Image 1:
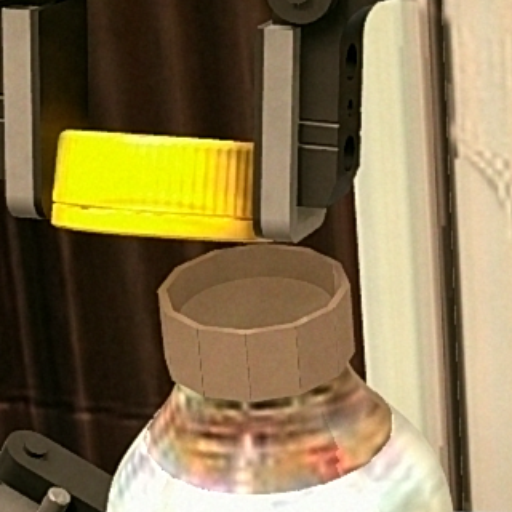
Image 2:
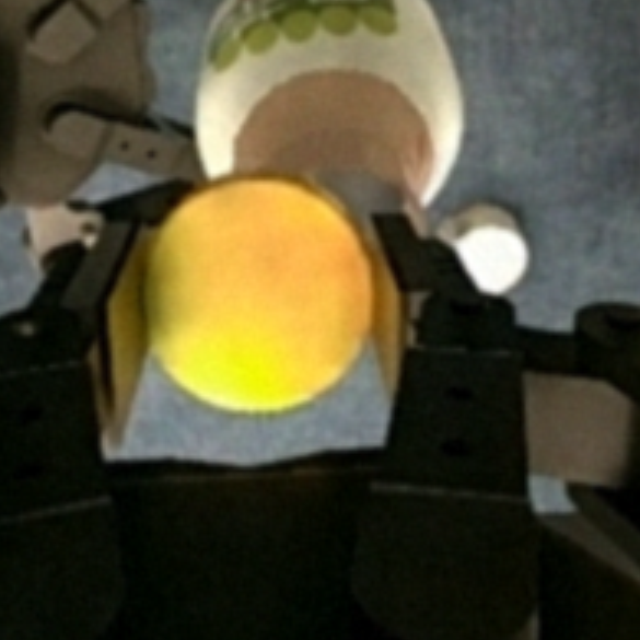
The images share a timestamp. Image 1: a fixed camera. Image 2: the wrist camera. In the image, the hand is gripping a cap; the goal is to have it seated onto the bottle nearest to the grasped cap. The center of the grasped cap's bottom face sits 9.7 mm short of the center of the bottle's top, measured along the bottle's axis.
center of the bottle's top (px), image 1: (254, 287)
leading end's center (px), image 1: (164, 233)
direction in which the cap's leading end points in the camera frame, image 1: [-0.07, 1.00, 0.06]
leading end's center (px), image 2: (259, 275)
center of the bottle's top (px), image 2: (340, 237)
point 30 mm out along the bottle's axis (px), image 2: (355, 344)
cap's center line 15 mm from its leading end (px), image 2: (257, 293)
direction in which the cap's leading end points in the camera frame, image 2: [-0.05, -0.03, 1.00]
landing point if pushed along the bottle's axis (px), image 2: (259, 244)
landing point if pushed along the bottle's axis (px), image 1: (169, 282)
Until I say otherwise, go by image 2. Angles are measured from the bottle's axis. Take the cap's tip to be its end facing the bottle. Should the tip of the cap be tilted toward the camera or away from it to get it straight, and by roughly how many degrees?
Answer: Toward the camera, 25.9°
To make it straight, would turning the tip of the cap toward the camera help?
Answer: Yes
